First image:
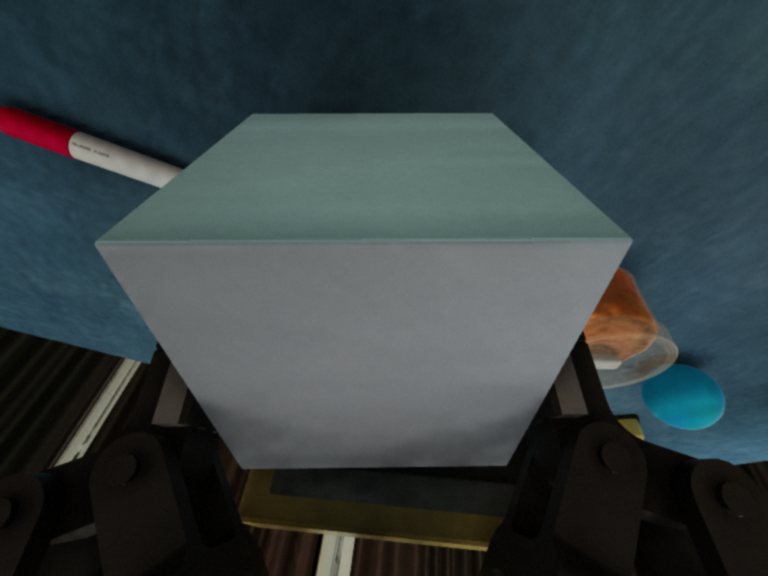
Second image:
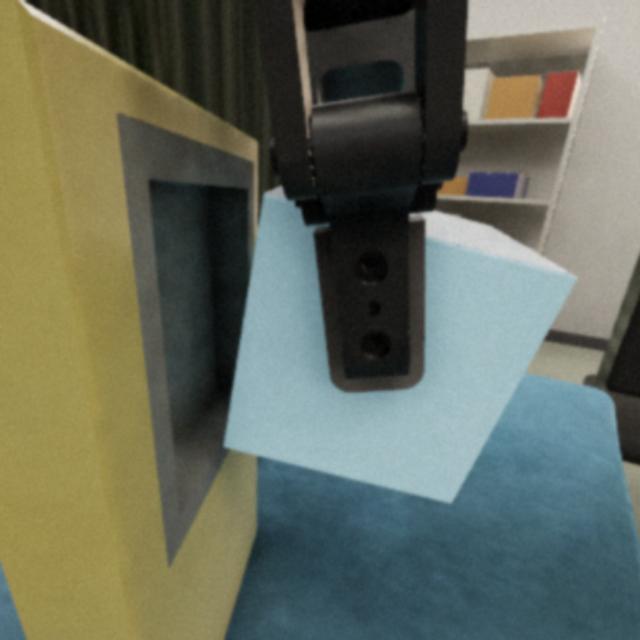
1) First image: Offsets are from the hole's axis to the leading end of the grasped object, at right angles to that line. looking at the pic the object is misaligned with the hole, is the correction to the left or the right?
to the right

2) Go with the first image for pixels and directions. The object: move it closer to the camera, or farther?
Farther

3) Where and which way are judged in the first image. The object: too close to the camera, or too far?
Too close

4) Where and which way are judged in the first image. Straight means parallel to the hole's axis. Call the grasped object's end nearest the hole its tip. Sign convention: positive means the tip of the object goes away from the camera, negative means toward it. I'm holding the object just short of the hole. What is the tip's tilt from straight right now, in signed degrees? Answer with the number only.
-10

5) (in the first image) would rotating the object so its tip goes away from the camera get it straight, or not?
yes

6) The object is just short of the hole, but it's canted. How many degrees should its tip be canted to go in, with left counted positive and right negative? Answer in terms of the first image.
+2°

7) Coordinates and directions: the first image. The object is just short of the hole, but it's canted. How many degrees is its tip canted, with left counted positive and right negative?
-2°

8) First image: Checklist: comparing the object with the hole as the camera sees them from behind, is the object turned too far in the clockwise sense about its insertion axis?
No
